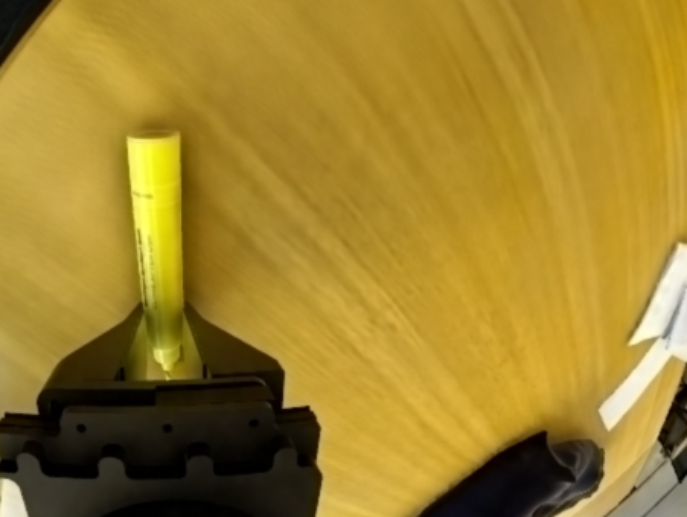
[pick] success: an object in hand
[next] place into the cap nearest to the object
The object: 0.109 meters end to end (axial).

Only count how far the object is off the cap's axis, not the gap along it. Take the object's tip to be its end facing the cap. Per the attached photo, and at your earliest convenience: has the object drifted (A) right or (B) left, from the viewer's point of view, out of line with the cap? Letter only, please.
B

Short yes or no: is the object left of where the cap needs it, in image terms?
Yes
